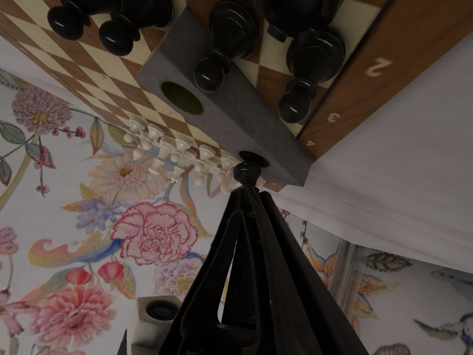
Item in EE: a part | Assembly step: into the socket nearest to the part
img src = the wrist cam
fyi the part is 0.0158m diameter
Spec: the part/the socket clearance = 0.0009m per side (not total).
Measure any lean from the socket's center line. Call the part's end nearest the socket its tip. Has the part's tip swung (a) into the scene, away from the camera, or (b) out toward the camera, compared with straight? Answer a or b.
a
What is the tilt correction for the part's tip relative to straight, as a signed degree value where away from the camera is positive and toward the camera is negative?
-25°
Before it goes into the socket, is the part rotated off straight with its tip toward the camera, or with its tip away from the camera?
It's rotated with its tip away from the camera.
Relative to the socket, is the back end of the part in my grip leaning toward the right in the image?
Yes
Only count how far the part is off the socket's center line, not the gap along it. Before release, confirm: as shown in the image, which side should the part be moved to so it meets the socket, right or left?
Right
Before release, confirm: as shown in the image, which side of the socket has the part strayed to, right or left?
Left
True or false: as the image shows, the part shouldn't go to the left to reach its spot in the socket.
True
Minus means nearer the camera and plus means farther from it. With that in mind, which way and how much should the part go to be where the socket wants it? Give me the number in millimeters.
-7 mm
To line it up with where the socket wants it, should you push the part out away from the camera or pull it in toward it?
Pull in
